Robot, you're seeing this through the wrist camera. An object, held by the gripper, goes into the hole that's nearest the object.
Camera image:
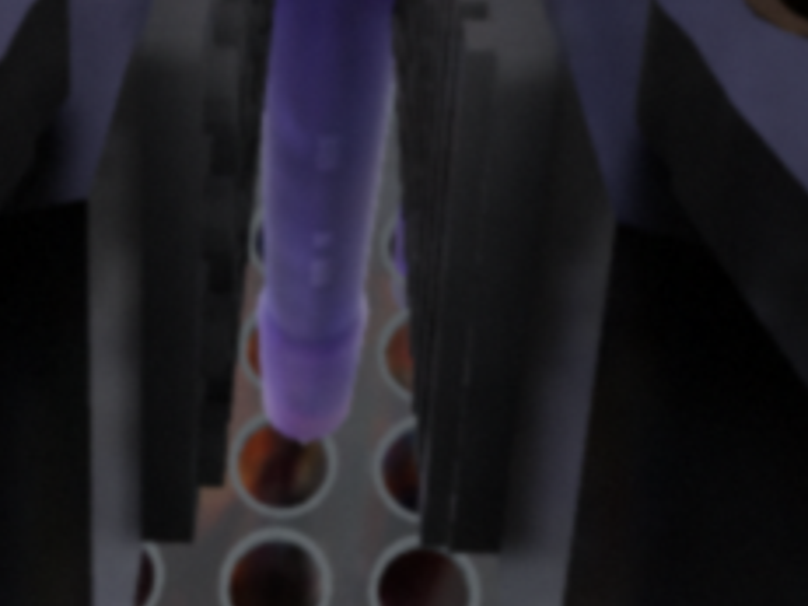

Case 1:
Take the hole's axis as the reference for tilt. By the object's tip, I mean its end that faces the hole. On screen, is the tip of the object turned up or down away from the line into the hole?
down

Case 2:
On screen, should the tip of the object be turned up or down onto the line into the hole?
up

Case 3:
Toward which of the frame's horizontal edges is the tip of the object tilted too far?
Toward the bottom edge

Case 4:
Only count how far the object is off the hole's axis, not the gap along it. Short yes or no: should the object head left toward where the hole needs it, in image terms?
Yes

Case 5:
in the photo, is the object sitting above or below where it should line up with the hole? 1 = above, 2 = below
1
